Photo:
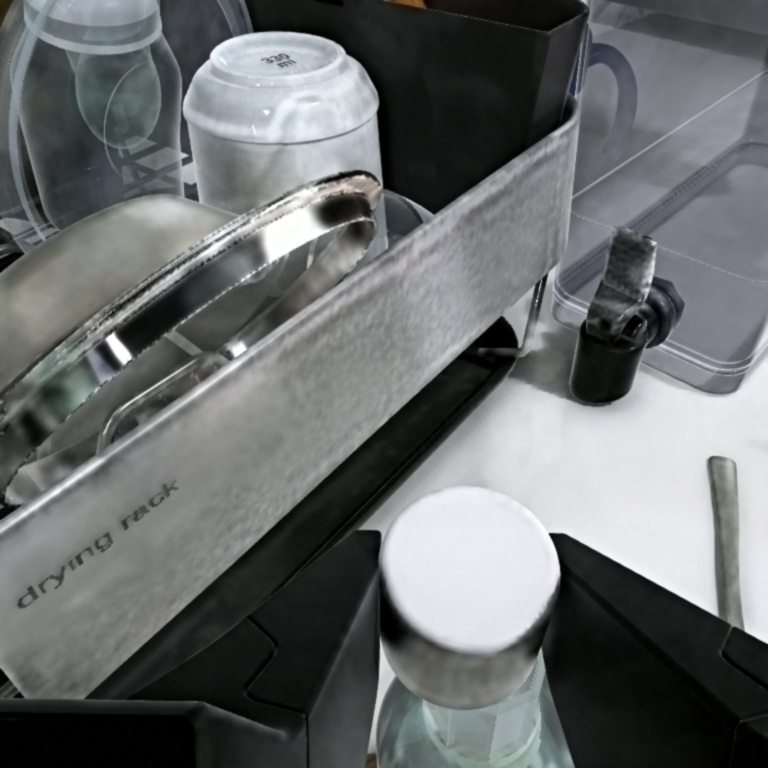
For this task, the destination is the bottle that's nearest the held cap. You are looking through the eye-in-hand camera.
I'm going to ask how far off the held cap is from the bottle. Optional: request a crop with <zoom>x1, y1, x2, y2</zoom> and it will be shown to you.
<zoom>280, 468, 580, 768</zoom>
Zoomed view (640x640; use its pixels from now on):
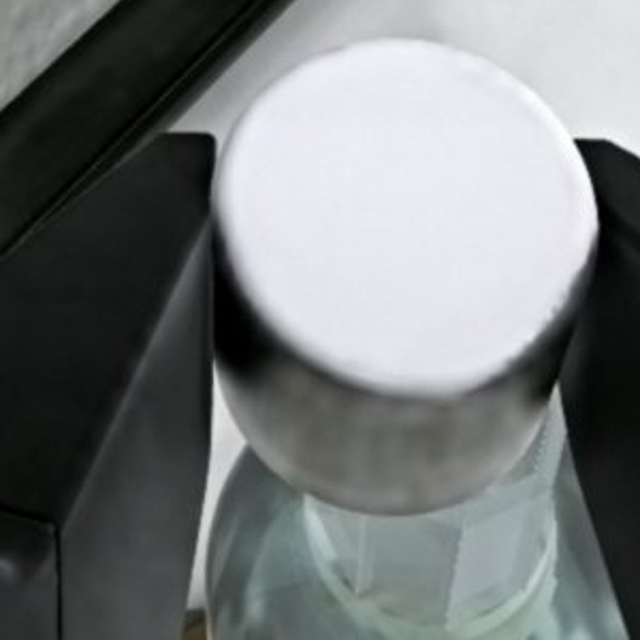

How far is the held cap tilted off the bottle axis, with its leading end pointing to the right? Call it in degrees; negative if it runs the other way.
-2

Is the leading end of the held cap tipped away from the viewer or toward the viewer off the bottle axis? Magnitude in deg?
7° away

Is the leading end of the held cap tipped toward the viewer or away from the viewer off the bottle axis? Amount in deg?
7° away

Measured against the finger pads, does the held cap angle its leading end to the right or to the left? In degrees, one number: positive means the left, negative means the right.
-1
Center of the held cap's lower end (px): x=382, y=341
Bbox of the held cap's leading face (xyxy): [213, 186, 552, 519]
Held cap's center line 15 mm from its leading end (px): x=396, y=243
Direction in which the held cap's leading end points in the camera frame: [0.02, 0.65, 0.76]
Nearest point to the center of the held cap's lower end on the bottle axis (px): x=456, y=342
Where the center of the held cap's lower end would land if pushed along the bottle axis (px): x=376, y=399
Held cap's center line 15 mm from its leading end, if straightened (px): x=393, y=215
